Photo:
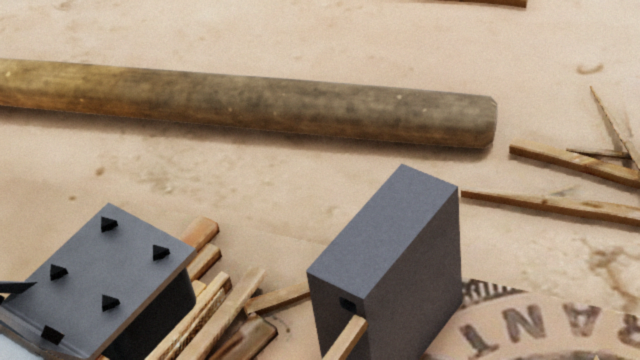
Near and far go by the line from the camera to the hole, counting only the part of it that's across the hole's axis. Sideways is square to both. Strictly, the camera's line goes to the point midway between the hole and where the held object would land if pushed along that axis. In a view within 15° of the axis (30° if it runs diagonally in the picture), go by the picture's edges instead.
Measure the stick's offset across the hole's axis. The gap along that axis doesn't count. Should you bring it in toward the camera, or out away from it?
Out away from it

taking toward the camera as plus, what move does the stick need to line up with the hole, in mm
-2.5 mm

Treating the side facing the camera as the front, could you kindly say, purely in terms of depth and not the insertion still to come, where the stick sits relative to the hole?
In front of it

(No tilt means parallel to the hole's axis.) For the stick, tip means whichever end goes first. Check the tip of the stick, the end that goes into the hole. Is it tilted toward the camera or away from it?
Toward the camera

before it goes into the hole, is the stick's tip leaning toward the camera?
yes

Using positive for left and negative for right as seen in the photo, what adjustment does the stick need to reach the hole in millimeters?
+6.3 mm

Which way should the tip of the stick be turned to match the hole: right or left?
Right

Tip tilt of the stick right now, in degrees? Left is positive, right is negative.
+5°

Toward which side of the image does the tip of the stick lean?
Left
